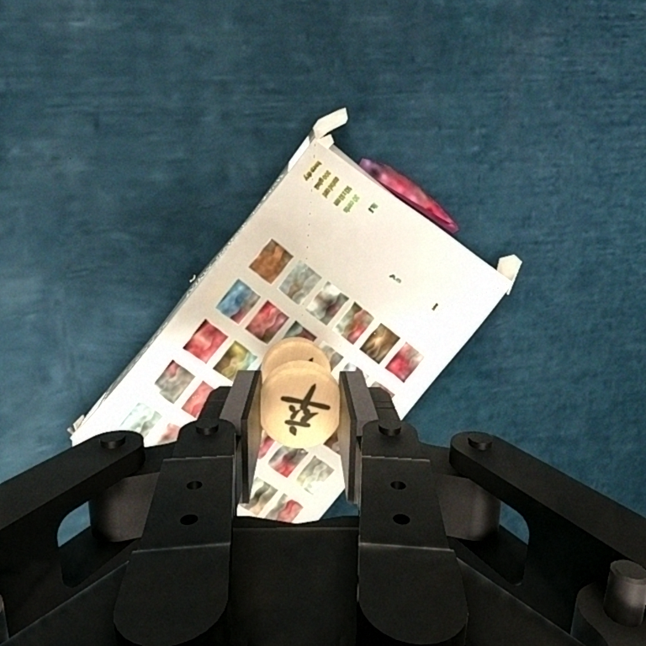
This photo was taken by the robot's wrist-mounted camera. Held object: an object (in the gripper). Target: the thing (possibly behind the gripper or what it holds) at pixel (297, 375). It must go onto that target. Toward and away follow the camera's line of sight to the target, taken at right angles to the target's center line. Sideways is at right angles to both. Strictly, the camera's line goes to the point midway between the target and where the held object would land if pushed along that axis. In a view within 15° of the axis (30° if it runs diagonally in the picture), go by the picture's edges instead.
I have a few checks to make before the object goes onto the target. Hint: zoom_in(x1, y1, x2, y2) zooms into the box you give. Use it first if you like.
zoom_in(210, 320, 350, 460)
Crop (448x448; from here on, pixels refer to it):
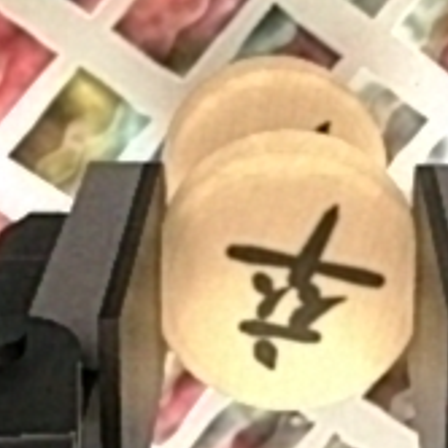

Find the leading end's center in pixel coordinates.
x=288, y=251

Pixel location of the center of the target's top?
x=279, y=178

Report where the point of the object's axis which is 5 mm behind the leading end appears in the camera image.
x=288, y=268

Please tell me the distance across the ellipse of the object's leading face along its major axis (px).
261

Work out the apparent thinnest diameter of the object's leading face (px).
247

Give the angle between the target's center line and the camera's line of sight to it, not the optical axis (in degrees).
17

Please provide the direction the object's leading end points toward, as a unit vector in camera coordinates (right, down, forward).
[-0.03, -0.18, 0.98]

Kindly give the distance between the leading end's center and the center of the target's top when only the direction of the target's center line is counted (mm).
26.8

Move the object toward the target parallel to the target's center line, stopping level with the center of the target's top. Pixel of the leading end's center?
x=258, y=180

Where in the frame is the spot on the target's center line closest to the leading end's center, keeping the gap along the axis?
x=313, y=249

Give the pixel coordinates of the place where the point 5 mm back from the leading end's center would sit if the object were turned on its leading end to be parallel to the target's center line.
x=295, y=267

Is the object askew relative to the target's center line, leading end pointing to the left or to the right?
right

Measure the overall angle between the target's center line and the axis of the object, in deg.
8
